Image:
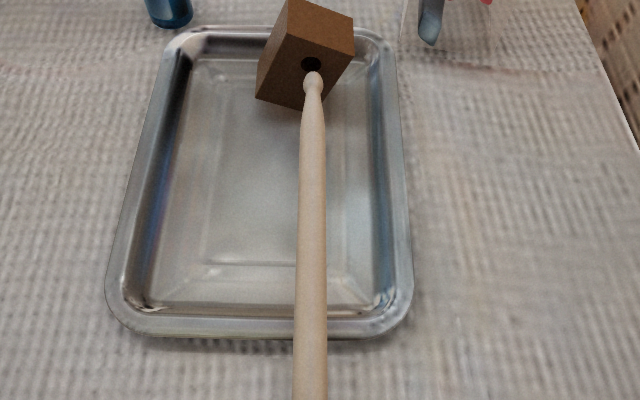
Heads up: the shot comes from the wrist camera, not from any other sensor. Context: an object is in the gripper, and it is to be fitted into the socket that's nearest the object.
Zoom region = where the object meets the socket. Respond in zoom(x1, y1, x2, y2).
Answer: zoom(270, 40, 370, 140)
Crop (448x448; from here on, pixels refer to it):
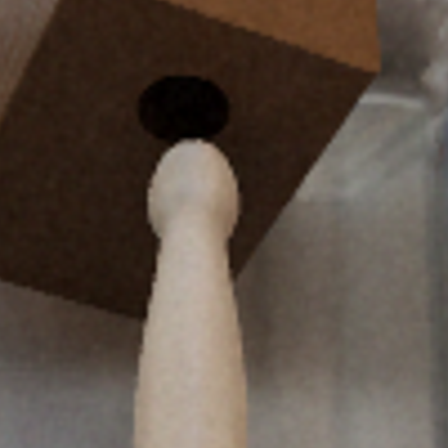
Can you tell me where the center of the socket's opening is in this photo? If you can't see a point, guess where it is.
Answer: [183, 110]
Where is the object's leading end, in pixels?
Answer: [194, 153]
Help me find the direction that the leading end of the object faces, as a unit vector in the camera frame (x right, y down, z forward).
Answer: [0.00, -0.83, 0.56]
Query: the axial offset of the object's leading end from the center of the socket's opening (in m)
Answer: 0.008 m
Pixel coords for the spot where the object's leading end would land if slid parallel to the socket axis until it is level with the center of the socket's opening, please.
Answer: [194, 112]
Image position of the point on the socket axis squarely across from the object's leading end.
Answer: [183, 151]
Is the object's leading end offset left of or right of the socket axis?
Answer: right
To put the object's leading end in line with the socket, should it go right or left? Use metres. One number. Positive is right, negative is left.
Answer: -0.002
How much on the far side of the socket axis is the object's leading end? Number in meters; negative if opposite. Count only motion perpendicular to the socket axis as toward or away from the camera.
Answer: 0.000
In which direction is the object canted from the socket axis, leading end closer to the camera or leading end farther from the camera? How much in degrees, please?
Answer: farther, 5.9°
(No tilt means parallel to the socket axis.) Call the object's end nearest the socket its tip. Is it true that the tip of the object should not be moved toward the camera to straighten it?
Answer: No
